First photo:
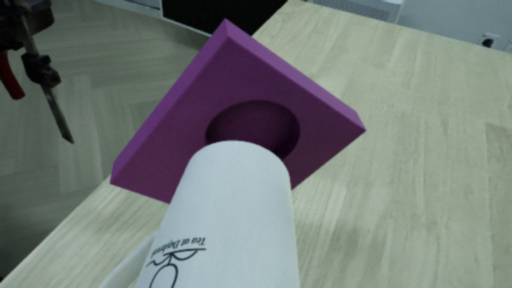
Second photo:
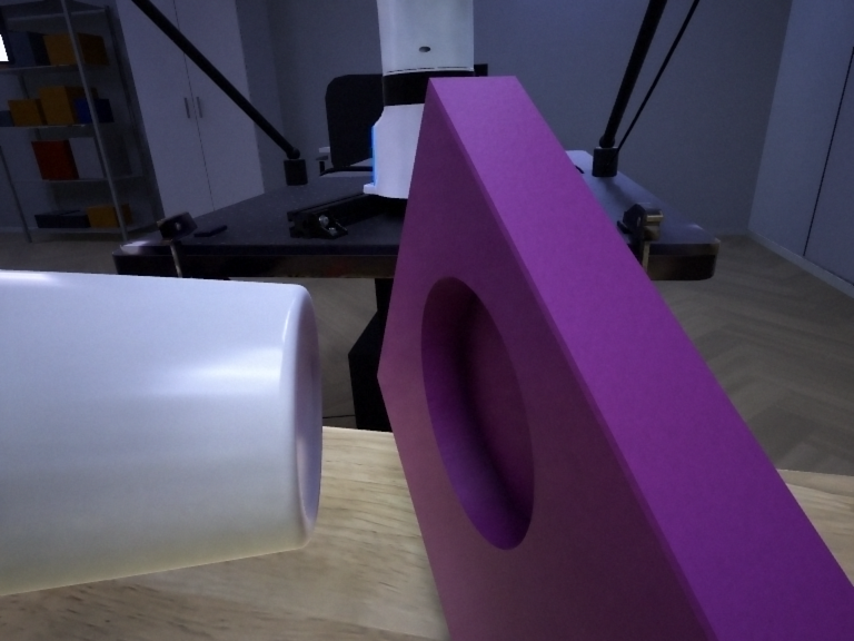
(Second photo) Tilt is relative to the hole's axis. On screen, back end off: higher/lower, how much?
Higher, 10°
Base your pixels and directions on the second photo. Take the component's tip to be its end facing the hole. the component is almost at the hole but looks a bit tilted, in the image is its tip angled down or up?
its tip is angled down.
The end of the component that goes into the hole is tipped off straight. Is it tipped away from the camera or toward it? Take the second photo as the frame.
toward
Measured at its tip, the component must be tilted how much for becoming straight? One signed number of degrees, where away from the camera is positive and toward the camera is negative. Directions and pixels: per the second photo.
+10°
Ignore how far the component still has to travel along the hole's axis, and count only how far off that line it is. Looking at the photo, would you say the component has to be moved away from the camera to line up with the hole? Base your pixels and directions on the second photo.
No
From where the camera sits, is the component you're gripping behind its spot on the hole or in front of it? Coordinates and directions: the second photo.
Behind
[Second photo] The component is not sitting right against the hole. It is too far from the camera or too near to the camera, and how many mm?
Too far from the camera, by 12.1 mm.
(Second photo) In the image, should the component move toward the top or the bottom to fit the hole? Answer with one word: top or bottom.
bottom
